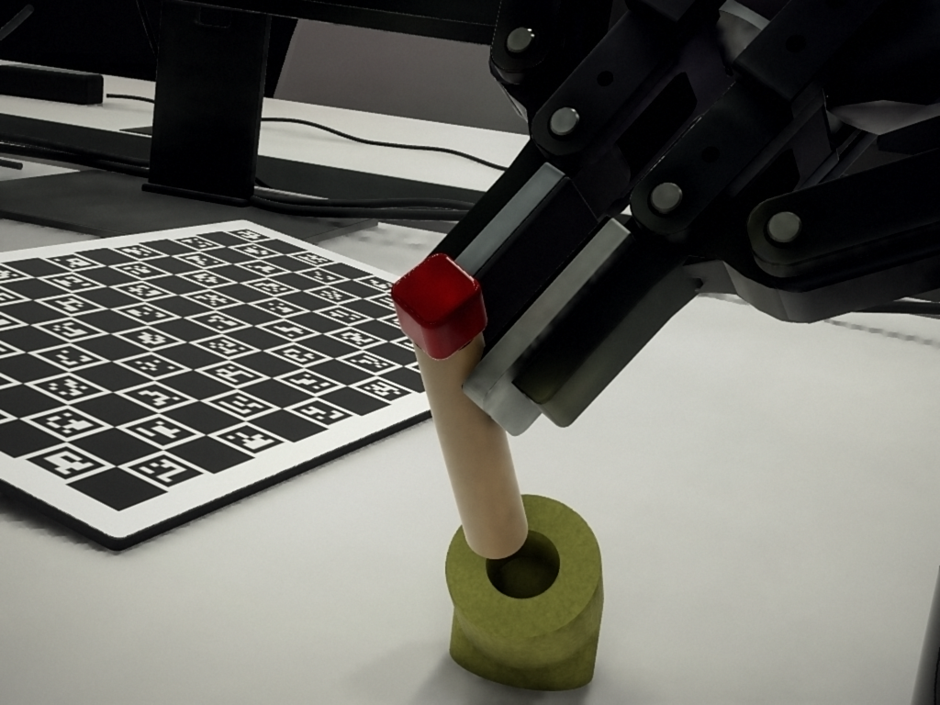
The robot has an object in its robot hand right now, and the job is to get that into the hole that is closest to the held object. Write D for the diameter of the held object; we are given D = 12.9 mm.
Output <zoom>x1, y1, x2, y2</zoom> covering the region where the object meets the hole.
<zoom>330, 375, 660, 705</zoom>
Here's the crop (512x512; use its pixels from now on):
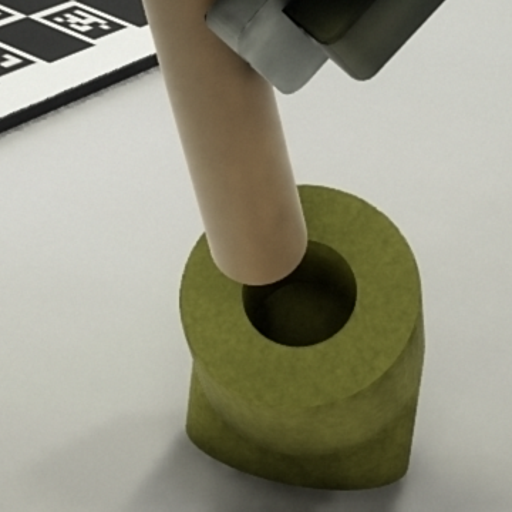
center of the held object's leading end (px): (258, 239)
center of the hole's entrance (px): (299, 292)
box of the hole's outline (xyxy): [241, 239, 357, 347]
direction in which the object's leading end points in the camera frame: [0.13, 0.54, 0.83]
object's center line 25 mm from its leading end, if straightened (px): (238, 151)
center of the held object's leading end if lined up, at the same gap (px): (285, 222)
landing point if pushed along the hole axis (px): (273, 308)

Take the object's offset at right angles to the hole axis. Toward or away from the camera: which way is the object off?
Toward the camera

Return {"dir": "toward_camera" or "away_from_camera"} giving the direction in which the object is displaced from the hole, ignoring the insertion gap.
{"dir": "toward_camera"}

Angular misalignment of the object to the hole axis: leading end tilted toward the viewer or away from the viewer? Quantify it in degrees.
0°

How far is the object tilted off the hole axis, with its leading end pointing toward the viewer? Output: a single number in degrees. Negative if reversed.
0
